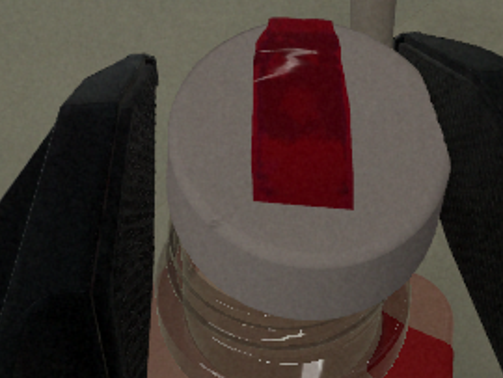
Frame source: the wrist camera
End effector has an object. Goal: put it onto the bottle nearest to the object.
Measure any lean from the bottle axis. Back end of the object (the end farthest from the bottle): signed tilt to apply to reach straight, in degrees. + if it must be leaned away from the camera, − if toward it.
19°
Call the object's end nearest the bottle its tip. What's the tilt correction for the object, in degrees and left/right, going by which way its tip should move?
3° right
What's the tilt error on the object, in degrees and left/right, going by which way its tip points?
3° left
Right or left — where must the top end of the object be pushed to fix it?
It must be pushed to the left.
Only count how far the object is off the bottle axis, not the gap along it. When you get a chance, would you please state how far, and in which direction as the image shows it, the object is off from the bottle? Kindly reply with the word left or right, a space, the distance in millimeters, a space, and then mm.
right 3.2 mm
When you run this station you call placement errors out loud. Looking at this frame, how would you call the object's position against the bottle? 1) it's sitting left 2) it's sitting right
2
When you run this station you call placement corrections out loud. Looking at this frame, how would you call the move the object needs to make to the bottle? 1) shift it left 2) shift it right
1
